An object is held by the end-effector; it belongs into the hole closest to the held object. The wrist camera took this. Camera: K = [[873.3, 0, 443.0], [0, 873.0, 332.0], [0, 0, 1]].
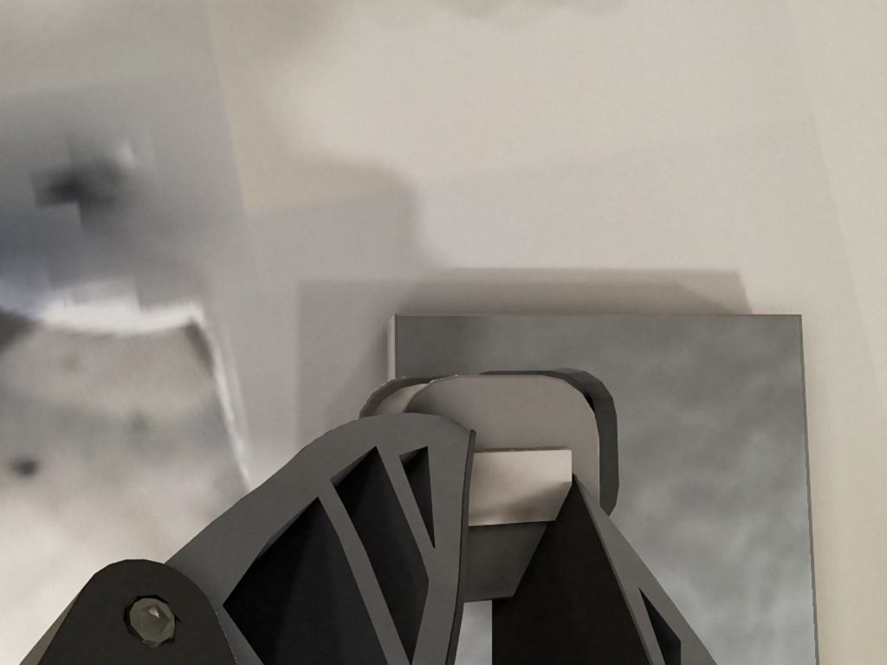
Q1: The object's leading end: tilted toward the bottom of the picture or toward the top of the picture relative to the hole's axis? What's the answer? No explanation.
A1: up
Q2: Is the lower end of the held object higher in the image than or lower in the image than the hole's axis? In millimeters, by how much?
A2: lower, 1 mm
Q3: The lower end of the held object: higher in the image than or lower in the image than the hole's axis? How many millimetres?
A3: lower, 1 mm
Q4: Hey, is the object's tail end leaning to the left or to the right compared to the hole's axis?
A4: right
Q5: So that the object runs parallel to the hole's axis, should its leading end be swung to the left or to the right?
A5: right
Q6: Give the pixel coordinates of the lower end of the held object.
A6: (446, 470)
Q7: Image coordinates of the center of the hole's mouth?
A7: (536, 452)
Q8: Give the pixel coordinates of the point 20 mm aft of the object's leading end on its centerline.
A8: (502, 486)
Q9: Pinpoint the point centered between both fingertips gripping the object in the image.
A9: (489, 478)
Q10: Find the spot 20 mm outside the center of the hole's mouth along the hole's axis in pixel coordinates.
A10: (566, 458)
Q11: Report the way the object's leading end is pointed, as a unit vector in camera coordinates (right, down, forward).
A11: [-0.33, 0.05, 0.94]
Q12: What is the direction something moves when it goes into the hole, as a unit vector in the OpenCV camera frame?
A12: [-0.14, 0.09, 0.99]
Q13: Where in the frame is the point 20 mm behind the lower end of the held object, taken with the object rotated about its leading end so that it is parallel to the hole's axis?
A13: (470, 481)
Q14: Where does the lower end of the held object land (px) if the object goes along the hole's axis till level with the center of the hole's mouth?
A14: (418, 457)
